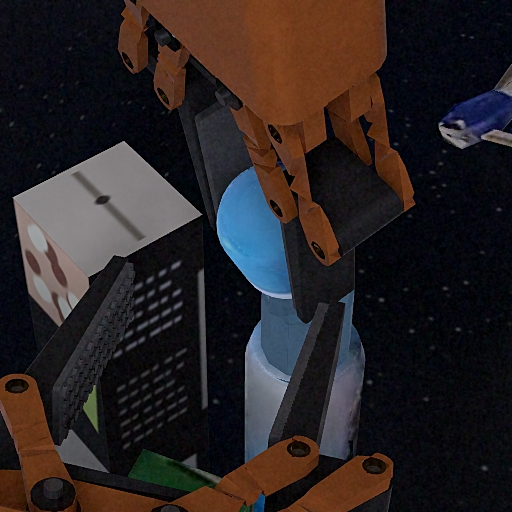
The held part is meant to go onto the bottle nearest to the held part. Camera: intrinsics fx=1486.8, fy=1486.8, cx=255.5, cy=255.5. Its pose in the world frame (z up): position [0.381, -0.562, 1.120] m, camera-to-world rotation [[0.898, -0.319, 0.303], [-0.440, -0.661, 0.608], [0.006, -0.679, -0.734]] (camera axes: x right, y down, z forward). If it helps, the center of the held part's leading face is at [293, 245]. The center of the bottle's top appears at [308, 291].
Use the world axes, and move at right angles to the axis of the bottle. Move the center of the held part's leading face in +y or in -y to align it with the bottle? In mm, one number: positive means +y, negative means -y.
3.1
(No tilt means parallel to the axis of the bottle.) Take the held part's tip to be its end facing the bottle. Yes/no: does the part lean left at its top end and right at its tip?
yes
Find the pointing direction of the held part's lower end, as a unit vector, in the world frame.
[0.41, 0.14, -0.90]
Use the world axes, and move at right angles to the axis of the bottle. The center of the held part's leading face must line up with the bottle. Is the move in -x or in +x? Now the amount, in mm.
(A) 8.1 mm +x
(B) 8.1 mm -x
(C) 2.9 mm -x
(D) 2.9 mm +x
A
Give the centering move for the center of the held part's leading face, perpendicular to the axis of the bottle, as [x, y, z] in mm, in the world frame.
[8.1, 3.1, 0.0]
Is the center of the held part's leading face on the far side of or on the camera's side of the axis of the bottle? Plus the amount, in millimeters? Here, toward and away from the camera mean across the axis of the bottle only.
6.7 mm to the camera's side
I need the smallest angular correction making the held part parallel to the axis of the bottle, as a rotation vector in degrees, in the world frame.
[-8, 24, 0]
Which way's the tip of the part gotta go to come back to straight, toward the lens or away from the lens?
Toward
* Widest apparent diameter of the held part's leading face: 115 px
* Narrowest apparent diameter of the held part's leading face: 100 px
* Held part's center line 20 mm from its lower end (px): [276, 221]
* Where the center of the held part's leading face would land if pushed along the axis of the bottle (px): [291, 305]
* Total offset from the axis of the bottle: 8.7 mm
